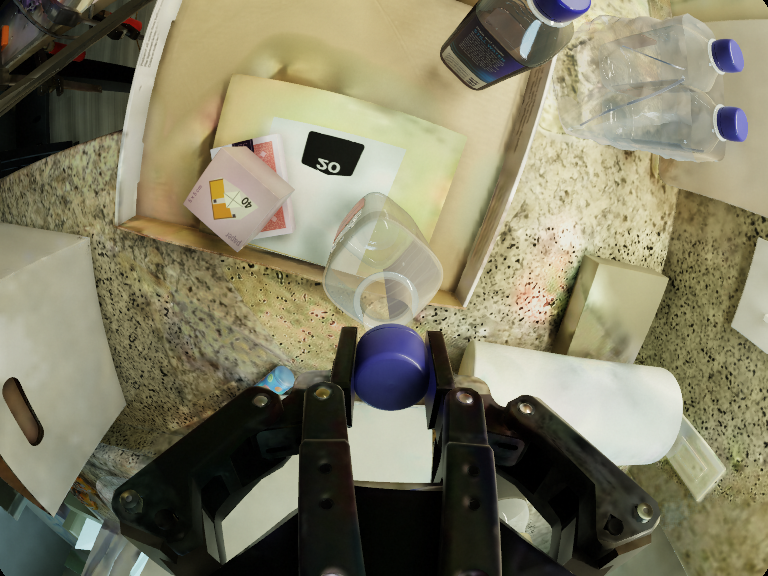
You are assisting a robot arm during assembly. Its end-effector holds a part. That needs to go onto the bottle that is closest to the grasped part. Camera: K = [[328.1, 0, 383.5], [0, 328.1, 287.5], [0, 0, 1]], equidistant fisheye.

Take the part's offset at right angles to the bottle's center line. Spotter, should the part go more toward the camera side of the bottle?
Yes
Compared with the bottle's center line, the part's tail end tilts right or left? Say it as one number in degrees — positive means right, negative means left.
-4
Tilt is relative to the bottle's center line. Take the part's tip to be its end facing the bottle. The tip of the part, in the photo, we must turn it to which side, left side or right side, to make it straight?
left
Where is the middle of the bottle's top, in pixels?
(388, 320)
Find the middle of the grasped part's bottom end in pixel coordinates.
(391, 352)
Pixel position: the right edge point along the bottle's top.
(413, 317)
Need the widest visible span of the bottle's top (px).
51 px
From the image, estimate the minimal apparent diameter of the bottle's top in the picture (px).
43 px
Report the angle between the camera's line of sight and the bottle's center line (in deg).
30°
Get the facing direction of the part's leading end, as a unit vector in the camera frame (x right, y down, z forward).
[0.01, -0.41, 0.91]
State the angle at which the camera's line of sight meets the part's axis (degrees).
35°
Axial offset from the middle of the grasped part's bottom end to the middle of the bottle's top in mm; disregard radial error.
17.4 mm
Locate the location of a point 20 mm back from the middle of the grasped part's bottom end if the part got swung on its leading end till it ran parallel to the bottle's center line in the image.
(394, 383)
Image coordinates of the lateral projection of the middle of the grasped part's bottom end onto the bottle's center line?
(391, 341)
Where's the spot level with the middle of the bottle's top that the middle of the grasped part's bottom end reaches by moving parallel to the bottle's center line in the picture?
(388, 330)
